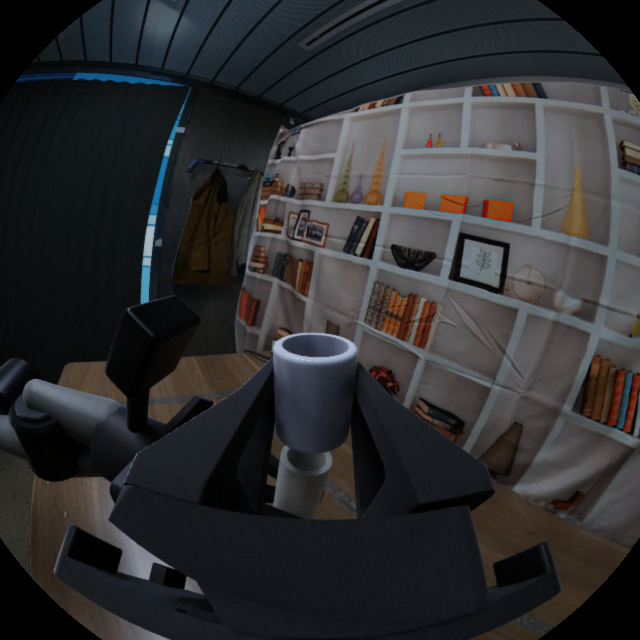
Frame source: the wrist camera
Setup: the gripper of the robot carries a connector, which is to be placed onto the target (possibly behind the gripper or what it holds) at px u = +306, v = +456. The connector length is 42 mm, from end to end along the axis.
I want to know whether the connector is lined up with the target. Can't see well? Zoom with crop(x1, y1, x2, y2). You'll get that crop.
crop(210, 320, 400, 510)
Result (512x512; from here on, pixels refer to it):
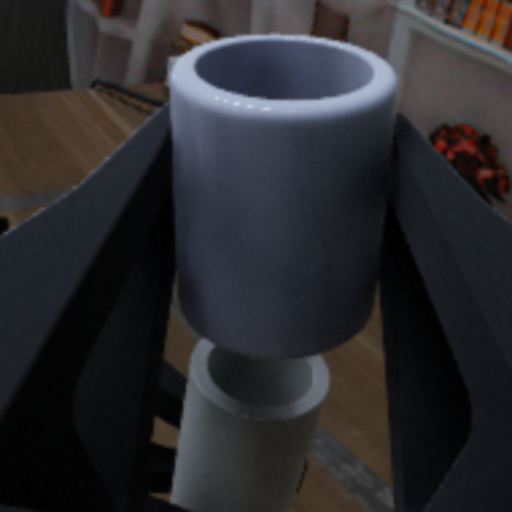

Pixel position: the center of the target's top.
(261, 368)

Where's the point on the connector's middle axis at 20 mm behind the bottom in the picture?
(279, 198)

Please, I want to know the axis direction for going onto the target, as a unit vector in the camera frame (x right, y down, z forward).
[-0.18, 0.96, 0.24]

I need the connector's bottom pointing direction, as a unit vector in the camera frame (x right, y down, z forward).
[-0.04, 0.97, 0.25]

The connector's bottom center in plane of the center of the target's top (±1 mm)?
no

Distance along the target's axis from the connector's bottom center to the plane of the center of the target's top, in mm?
17.8 mm

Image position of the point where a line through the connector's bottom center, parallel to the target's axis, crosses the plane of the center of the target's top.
(260, 370)

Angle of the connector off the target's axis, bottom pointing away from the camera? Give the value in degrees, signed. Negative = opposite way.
1

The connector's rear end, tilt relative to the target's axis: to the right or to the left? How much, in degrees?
left, 8 degrees

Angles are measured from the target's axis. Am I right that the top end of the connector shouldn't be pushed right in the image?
No
